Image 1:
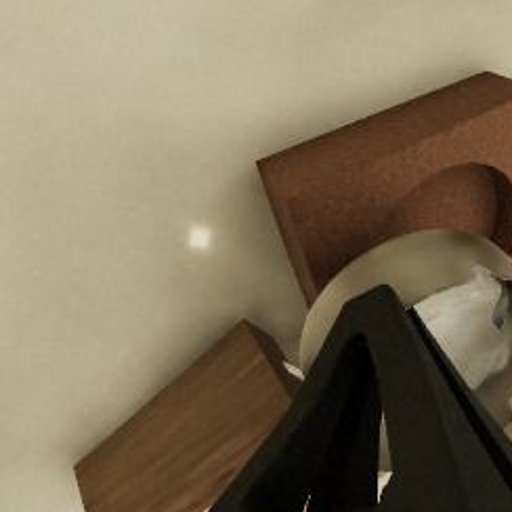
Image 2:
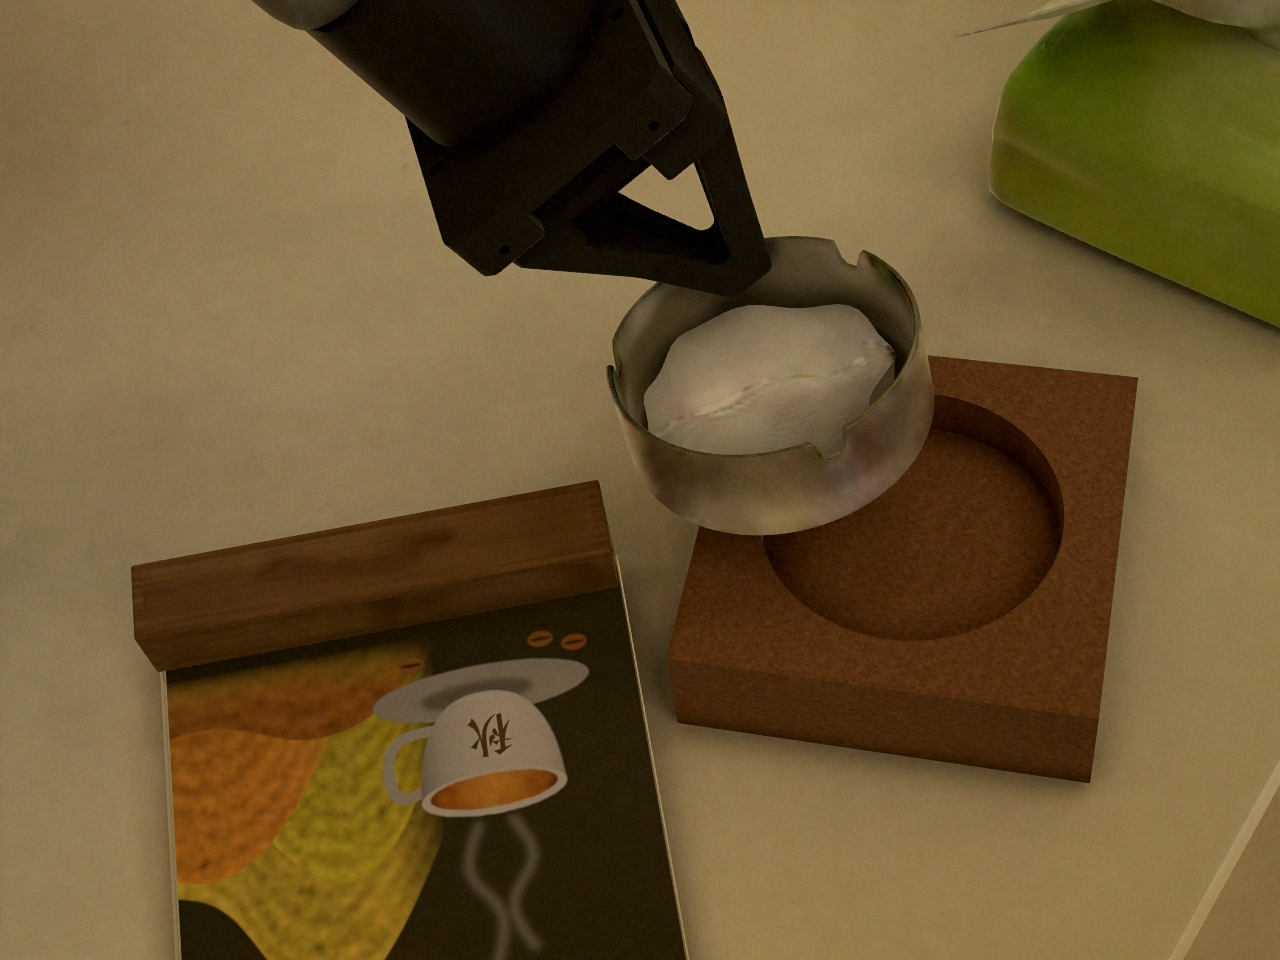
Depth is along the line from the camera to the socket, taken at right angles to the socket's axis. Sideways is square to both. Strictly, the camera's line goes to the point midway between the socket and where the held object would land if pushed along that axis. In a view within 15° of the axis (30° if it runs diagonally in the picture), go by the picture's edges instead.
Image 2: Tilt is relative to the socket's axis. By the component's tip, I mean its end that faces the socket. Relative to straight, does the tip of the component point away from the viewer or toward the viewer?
toward
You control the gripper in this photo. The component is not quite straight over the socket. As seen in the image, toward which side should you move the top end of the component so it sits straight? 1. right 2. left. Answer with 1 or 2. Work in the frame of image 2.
1
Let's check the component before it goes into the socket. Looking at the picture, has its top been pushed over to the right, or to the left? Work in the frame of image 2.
Left
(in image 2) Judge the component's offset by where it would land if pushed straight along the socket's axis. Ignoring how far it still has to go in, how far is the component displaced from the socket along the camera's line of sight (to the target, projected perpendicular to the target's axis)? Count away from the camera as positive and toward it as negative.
+10.9 mm
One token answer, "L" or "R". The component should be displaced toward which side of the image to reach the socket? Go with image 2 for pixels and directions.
R
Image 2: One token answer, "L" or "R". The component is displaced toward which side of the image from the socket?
L
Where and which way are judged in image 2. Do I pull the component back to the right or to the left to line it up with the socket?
right
